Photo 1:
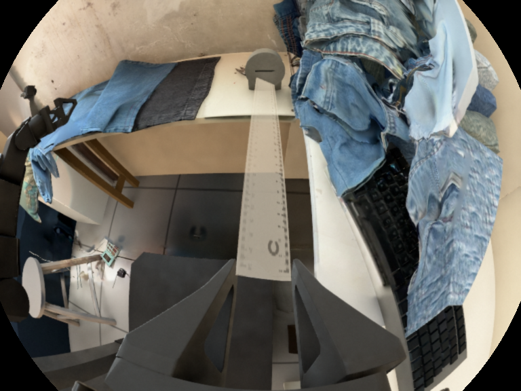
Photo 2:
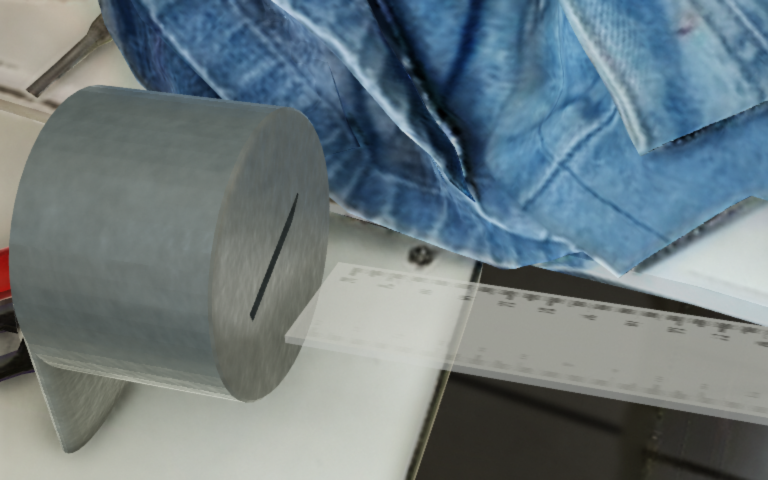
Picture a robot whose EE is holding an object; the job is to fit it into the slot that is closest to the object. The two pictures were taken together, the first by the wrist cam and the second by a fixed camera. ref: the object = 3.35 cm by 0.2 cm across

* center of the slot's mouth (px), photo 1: (265, 71)
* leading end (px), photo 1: (265, 81)
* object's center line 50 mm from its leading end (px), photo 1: (265, 91)
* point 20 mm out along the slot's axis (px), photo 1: (265, 74)
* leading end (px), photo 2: (312, 300)
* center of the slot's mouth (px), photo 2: (275, 255)
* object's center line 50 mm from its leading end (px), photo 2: (513, 333)
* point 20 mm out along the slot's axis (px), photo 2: (356, 267)
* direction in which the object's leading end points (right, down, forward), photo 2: [-0.94, -0.13, 0.33]
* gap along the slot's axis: 4.8 mm
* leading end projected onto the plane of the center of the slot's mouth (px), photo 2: (294, 298)
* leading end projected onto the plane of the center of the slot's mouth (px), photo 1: (265, 80)
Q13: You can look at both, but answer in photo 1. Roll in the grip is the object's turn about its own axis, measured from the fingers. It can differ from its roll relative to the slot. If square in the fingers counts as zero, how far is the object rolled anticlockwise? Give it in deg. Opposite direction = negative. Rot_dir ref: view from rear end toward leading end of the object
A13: -25.5
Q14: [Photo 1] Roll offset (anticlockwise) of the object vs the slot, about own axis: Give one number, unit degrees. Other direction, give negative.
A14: -24.9
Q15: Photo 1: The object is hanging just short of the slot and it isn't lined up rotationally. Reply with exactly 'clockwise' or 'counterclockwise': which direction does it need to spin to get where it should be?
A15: counterclockwise
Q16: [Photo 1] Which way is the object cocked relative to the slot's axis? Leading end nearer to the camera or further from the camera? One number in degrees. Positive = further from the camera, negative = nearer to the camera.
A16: 0.9
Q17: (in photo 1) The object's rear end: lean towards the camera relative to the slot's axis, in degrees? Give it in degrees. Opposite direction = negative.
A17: 0.9
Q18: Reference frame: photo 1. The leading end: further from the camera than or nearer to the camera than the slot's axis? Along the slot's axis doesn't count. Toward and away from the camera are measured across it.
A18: further
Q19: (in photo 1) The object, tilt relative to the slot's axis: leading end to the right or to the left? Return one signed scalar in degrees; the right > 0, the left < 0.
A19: 0.5
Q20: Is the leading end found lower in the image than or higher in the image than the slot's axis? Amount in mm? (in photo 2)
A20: lower, 9.2 mm
